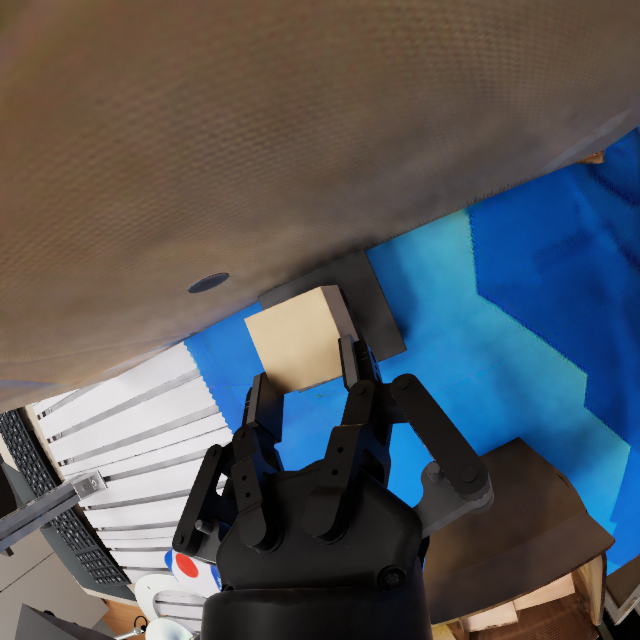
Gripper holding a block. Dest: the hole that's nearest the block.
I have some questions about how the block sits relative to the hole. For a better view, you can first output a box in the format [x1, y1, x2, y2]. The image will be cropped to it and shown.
[270, 250, 440, 420]
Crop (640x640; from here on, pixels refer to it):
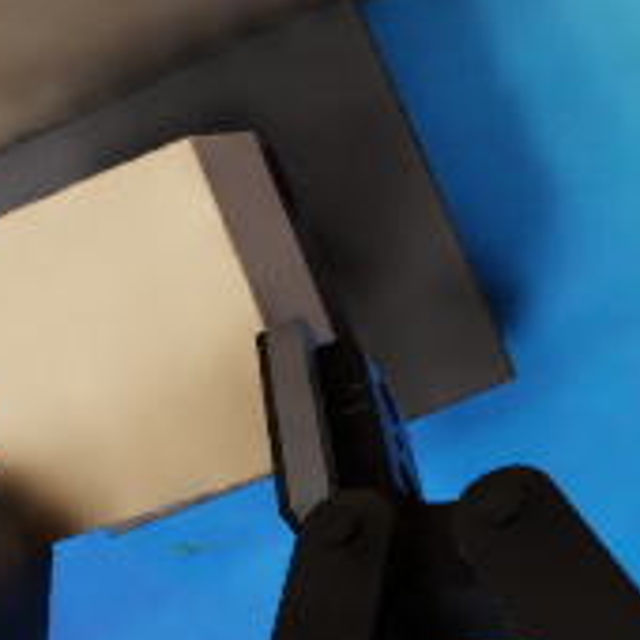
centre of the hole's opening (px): x=206, y=312
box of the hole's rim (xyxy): [44, 144, 372, 472]
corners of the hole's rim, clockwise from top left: x=44, y=245, x=271, y=144, x=372, y=380, x=143, y=472
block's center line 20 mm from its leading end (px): x=152, y=323
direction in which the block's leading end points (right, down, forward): [0.23, -0.12, 0.97]
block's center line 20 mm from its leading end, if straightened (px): x=159, y=318
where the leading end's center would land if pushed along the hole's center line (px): x=198, y=295
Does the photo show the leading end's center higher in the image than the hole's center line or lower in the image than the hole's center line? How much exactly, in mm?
3.3 mm higher
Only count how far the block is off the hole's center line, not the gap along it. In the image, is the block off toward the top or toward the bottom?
Top
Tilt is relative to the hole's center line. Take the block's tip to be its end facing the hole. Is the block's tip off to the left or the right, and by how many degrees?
The right, 4°
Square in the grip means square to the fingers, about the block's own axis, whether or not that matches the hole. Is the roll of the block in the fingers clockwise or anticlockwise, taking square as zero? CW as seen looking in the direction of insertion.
clockwise
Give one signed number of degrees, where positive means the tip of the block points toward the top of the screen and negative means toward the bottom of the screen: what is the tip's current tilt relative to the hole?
2
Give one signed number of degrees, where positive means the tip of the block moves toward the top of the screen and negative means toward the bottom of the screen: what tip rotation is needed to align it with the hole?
-2
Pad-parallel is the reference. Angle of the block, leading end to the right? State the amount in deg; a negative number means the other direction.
1
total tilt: 4°
